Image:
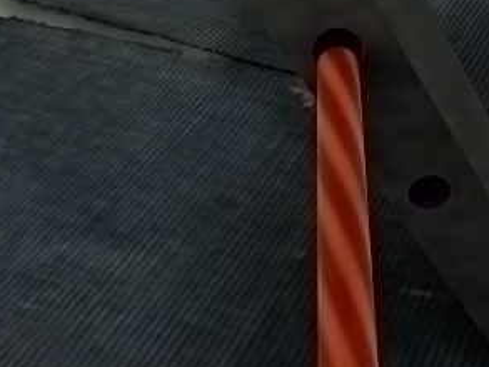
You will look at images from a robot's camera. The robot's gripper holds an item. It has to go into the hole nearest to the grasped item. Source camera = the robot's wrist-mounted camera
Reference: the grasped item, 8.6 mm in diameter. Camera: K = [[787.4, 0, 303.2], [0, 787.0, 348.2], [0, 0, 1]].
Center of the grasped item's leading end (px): (337, 64)
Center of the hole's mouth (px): (337, 52)
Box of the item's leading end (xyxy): [317, 45, 358, 83]
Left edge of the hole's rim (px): (312, 52)
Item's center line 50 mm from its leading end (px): (343, 221)
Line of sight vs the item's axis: 30°
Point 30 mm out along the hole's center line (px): (336, 136)
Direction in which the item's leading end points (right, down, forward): [0.01, -0.76, 0.64]
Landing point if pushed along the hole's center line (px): (337, 61)
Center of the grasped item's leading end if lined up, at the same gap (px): (337, 55)

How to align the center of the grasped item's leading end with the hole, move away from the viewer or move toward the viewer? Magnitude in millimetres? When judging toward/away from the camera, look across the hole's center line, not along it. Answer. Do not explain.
Toward, 2 mm

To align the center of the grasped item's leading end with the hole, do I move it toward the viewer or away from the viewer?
Toward
